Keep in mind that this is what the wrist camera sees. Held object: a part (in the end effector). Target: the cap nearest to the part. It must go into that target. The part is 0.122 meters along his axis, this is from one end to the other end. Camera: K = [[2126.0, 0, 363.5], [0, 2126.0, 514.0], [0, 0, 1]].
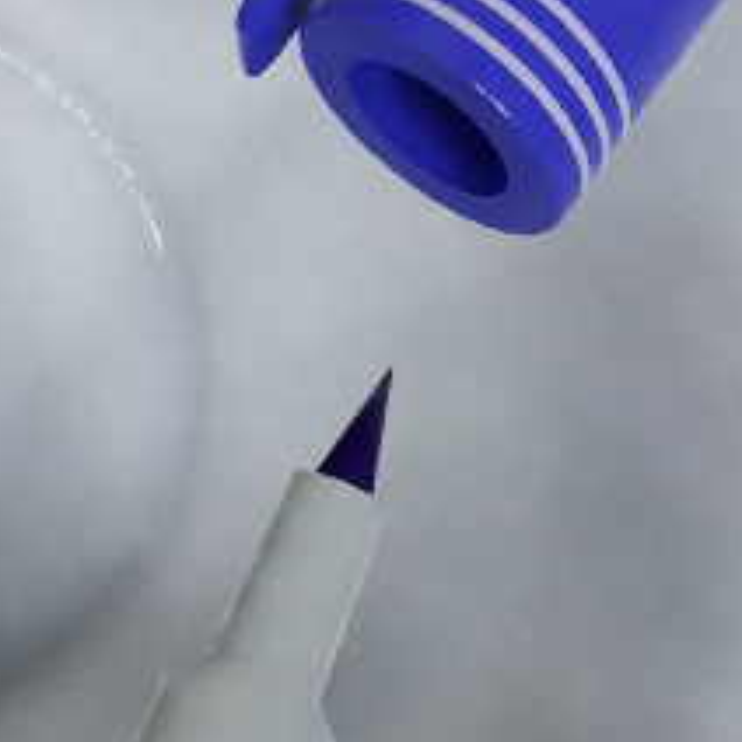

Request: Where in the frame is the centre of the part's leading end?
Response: (394, 361)
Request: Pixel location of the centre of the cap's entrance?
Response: (426, 129)
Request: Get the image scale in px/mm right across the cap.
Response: 18.1
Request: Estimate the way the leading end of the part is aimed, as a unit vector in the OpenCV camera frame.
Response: [0.37, -0.91, 0.20]
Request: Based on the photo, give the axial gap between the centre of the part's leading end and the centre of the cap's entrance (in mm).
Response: 11.3 mm
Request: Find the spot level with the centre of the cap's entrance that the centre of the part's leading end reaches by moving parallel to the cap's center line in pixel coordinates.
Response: (510, 208)
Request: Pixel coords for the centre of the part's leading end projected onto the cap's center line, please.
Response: (306, 283)
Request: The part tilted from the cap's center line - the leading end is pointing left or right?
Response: Left
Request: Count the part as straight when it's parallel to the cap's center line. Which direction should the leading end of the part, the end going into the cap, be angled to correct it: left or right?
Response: right
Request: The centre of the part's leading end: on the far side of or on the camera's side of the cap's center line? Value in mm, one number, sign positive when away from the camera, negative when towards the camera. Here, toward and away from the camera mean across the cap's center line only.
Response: 1.6
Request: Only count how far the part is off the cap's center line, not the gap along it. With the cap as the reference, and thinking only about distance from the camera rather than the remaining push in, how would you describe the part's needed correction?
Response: Closer to the camera
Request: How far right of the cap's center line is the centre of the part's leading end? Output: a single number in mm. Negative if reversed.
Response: 6.4
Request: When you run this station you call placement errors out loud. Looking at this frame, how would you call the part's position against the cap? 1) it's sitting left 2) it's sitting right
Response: 2
